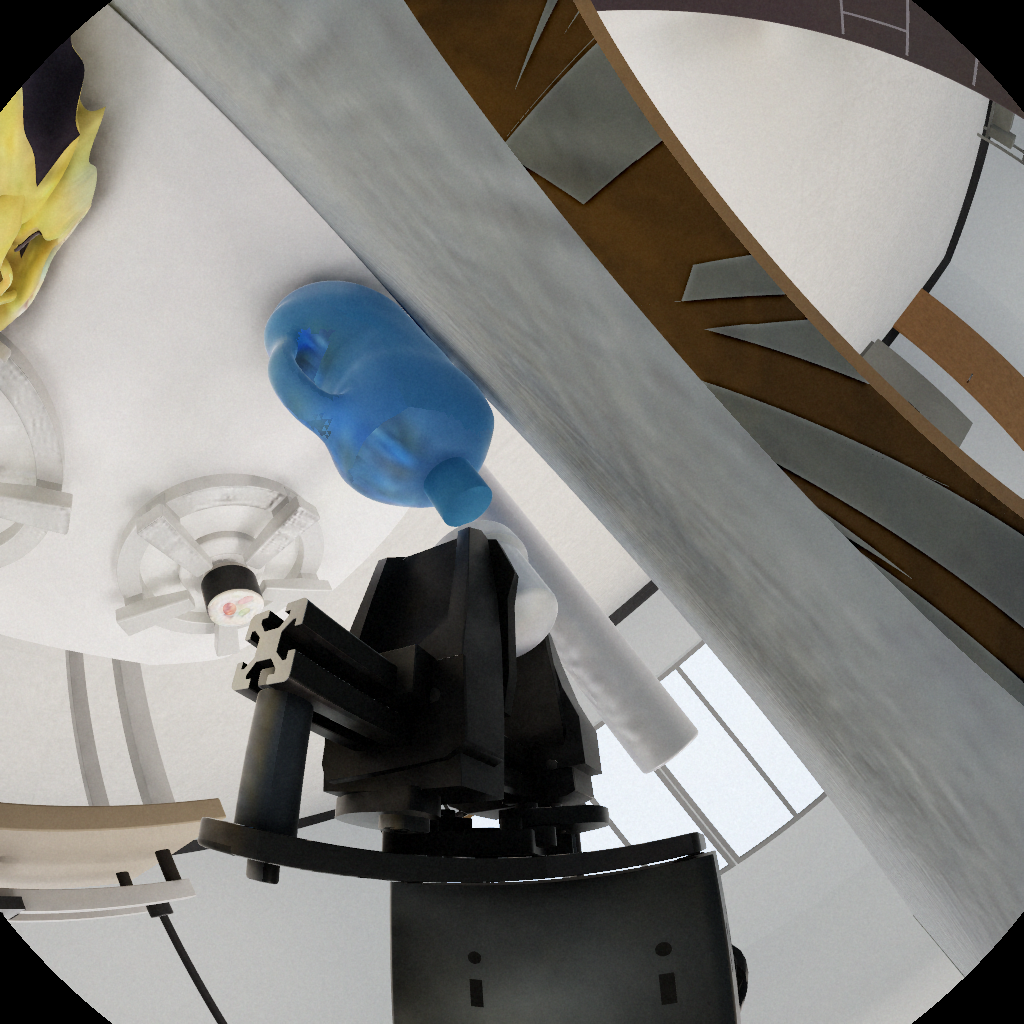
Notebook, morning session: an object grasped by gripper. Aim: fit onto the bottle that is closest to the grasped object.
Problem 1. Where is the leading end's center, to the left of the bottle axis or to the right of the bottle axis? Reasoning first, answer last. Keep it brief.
Leading end at [471, 565], bottle at [469, 507]
Gap along the axis ≈ 17.1 mm
Pushed straight on, it lands at [438, 516]
Its miss has a component of 30.0 px to the left
Scale that way ≈ 3.76 px/mm
Offset = 30.0 / 3.76 = 8.0 mm
=> left
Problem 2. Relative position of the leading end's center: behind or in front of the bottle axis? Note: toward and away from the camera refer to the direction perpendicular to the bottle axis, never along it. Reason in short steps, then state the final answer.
Leading end at [471, 565], bottle at [469, 507]
Gap along the axis ≈ 17.1 mm
Pushed straight on, it lands at [438, 516]
Its miss has a component of 10.2 px toward the viewer
Scale that way ≈ 2.05 px/mm
Offset = 10.2 / 2.05 = 5.0 mm
=> in front
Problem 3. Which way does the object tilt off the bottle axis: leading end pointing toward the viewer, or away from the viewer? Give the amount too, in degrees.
20 deg away
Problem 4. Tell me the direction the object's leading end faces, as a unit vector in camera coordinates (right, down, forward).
[-0.48, -0.46, 0.75]
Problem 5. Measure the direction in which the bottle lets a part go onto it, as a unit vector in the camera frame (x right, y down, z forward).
[-0.55, -0.69, 0.48]
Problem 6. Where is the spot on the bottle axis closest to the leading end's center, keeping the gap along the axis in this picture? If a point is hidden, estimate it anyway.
[503, 553]
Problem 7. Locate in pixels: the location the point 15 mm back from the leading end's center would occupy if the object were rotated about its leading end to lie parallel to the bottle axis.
[505, 614]
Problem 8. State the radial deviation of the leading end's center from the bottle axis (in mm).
9.4
